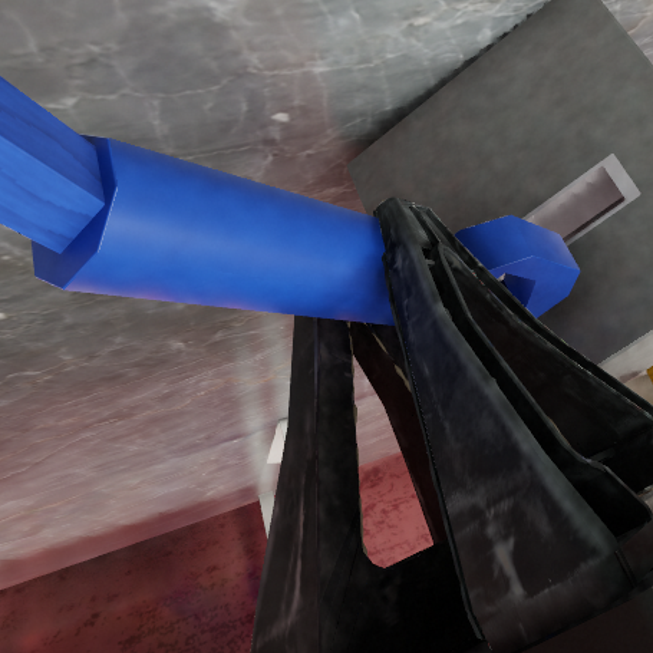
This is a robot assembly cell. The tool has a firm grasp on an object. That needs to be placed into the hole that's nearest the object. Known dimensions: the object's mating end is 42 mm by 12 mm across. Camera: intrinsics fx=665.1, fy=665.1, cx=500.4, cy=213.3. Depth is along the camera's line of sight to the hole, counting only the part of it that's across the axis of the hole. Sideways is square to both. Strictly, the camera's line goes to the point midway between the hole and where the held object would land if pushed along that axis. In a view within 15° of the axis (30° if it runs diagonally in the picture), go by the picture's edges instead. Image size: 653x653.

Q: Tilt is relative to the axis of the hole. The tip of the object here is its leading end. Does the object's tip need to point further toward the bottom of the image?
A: Yes
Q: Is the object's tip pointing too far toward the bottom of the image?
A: No
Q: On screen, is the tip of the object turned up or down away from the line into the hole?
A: up
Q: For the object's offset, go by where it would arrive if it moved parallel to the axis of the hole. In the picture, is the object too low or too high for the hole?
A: It's too low in the picture.
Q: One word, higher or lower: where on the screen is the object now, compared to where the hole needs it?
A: lower
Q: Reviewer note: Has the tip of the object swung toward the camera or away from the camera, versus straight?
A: The tip has swung 3° toward the camera.
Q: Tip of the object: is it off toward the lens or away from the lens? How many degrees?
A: Toward the lens, 3°
